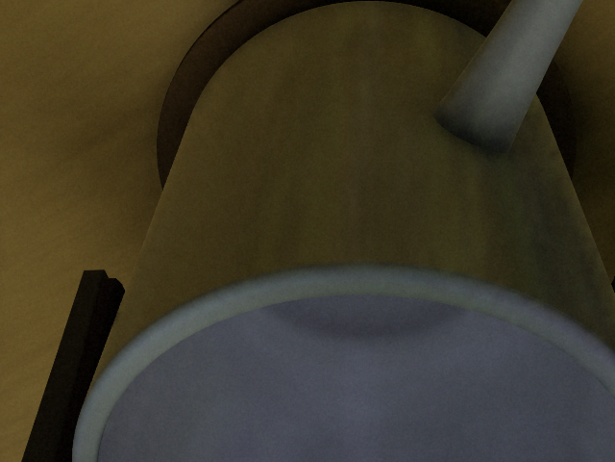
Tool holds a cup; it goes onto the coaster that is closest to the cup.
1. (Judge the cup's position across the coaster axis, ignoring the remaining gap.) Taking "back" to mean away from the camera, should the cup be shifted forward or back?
back
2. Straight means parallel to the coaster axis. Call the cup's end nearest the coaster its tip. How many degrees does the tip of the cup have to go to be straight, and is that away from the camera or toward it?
5.9°, toward the camera
